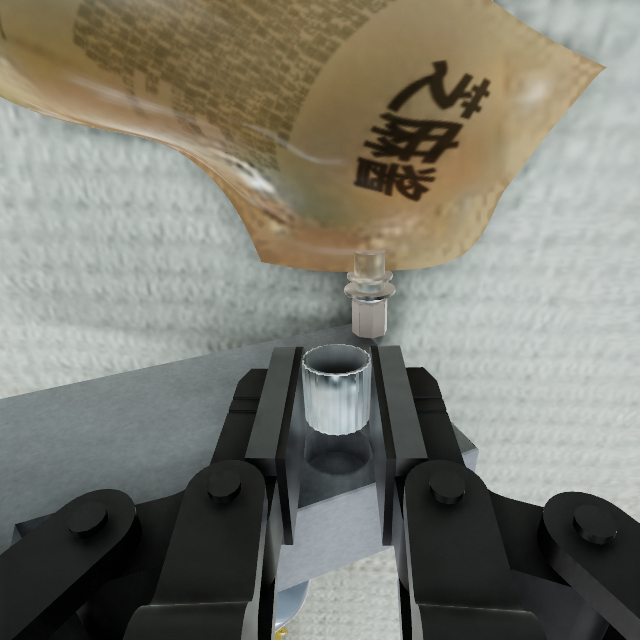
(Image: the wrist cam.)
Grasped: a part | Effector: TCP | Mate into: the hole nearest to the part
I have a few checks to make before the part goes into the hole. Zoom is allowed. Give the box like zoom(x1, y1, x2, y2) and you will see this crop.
zoom(220, 320, 410, 510)
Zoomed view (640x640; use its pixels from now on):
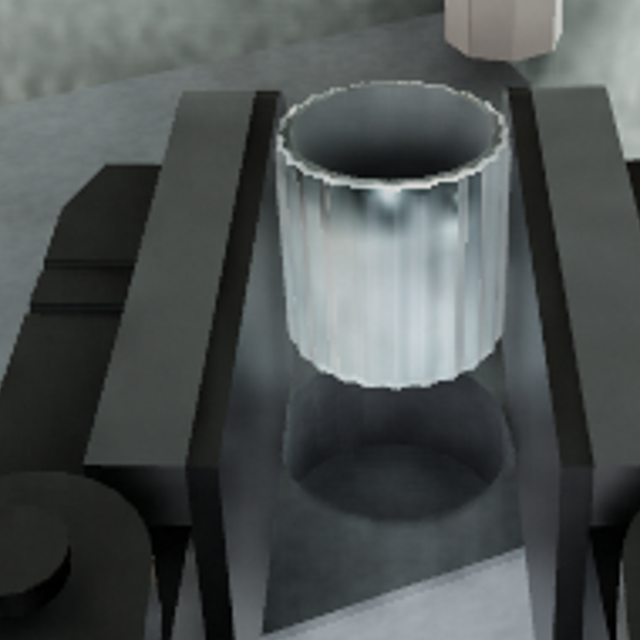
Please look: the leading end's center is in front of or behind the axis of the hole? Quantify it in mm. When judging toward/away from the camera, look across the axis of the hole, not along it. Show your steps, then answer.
Leading end at (395, 329), hole at (393, 433)
Gap along the axis ≈ 9.8 mm
Pushed straight in, it lands at (395, 432)
Its miss has a component of 1.0 px away from the viewer
Scale that way ≈ 9.87 px/mm
Offset = 1.0 / 9.87 = 0.1 mm
Final answer: Behind, 0.1 mm
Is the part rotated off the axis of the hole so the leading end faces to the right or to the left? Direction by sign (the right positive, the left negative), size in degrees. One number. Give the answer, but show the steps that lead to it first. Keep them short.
Leading end at (395, 329)
10 mm back along its center line: (393, 205)
If it were straight, that would be at (395, 214)
The difference has a component of 2.8 px to the left
At about 14.79 px/mm, that's 2.8 / 14.79 = 0.2 mm
Its rear end leans asin(0.2 / 10) = 1° that way, so its leading end points to the right
Final answer: +1
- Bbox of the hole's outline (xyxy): [277, 354, 509, 522]
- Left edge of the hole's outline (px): (278, 431)
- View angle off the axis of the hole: 46°
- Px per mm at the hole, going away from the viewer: 9.9
